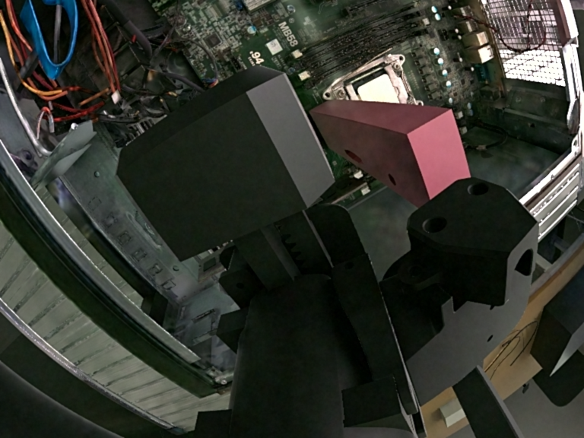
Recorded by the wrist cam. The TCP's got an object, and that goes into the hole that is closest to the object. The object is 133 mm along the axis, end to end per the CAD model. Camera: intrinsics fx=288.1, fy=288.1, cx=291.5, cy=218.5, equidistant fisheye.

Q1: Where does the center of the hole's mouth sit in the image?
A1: (353, 156)

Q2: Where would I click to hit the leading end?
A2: (356, 178)

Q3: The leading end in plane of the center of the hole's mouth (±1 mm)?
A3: no

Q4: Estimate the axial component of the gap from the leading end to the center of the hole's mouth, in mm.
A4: 7.3

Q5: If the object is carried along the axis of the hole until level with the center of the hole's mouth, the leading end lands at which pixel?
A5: (364, 173)

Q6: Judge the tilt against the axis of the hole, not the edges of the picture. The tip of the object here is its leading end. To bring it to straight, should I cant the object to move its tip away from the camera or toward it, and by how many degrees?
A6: Tip toward the camera, 7.9°

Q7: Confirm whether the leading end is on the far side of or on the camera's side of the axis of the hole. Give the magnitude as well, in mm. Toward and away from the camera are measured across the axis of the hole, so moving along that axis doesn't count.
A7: Hard to tell from this view: probably between 8.0 mm to the camera's side and 7.0 mm to the far side. A closer look or another angle would help.

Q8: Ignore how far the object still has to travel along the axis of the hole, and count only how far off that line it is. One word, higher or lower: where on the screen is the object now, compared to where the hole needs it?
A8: lower
